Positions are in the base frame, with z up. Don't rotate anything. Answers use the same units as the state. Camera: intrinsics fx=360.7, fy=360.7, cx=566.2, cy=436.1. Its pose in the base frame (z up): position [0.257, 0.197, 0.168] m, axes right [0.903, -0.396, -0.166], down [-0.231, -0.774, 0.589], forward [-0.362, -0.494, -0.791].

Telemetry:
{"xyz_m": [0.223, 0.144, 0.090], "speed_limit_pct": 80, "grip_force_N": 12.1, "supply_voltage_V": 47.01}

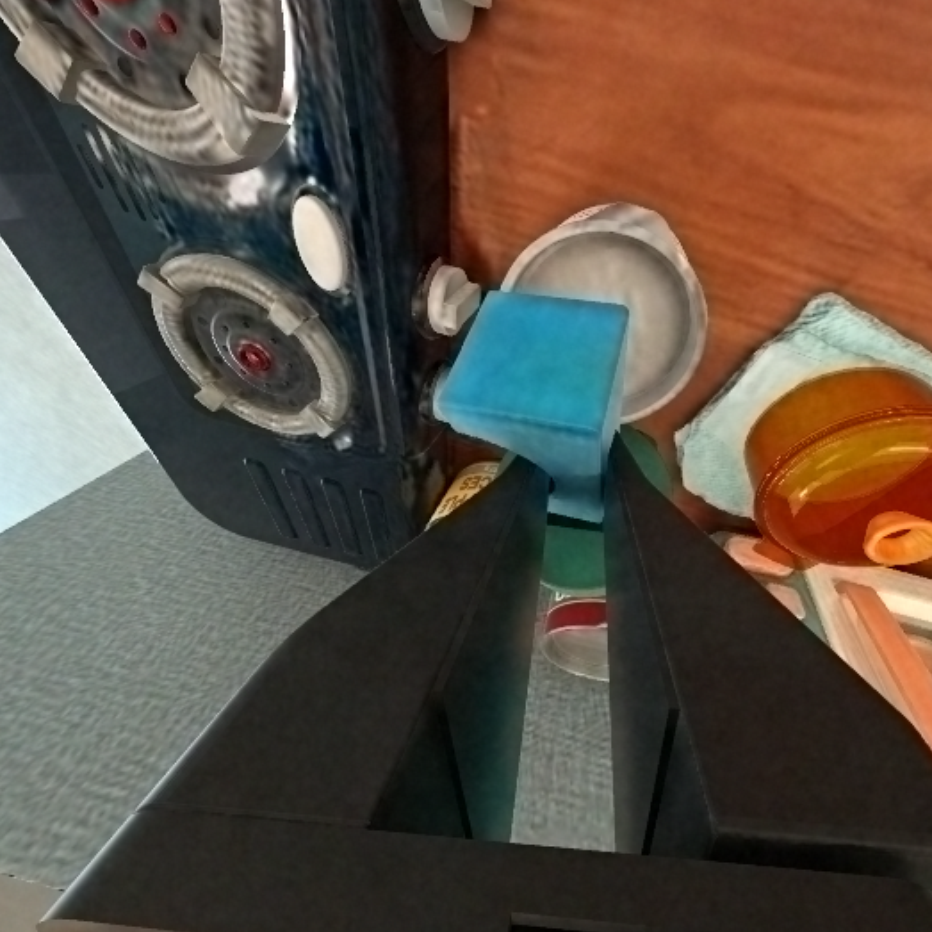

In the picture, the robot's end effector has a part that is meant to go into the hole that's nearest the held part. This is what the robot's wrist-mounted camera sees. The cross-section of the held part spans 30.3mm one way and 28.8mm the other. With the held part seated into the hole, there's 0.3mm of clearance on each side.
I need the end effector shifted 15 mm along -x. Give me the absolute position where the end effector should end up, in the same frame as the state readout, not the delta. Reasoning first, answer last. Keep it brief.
Now at [0.223, 0.144, 0.090]
Move by [-0.015, 0.000, 0.000]
x: 0.223 - 0.015 = 0.208
y: 0.144 + 0.000 = 0.144
z: 0.090 + 0.000 = 0.090
Answer: [0.208, 0.144, 0.090]
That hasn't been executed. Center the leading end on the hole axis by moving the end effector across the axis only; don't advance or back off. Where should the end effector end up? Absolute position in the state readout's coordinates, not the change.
[0.226, 0.143, 0.089]
